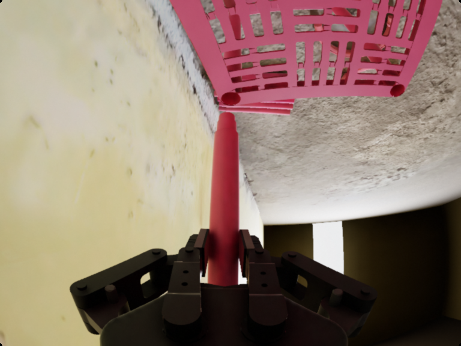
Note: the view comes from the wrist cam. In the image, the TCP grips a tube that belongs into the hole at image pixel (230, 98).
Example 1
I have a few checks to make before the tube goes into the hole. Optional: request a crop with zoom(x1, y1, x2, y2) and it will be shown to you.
zoom(160, 90, 260, 190)
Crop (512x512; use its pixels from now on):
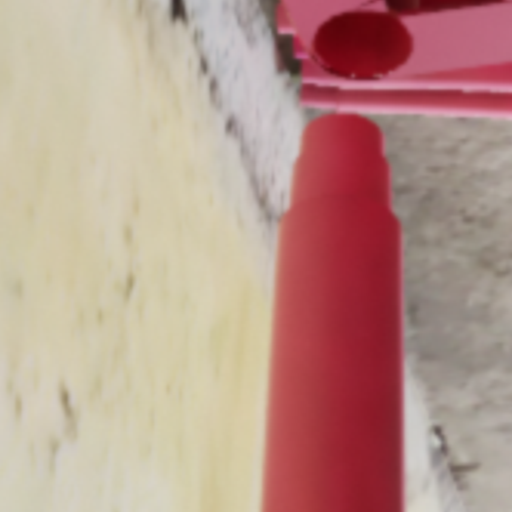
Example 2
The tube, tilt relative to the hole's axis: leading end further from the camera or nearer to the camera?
further
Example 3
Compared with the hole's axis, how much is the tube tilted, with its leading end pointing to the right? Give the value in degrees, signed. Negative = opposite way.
-1
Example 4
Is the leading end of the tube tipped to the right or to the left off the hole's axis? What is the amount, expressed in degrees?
1° left
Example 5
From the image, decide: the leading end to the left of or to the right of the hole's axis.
left
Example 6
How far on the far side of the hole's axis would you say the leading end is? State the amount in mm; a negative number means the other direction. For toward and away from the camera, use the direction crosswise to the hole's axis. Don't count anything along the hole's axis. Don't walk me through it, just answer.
9
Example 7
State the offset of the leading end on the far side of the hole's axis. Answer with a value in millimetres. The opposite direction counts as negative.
9
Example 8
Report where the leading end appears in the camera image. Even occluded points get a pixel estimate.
[342, 141]
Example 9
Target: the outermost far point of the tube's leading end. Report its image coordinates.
[341, 169]
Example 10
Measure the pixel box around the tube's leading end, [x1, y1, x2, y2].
[299, 112, 385, 169]
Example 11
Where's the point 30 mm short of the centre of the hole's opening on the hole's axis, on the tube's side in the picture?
[359, 154]
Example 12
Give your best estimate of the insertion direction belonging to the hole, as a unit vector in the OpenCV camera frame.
[0.03, -0.93, 0.36]
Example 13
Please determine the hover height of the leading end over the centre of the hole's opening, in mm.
20
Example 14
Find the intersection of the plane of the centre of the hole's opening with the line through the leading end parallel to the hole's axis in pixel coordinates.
[345, 71]
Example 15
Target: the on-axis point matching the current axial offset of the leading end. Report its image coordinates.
[360, 114]
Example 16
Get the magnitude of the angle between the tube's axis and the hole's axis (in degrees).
5
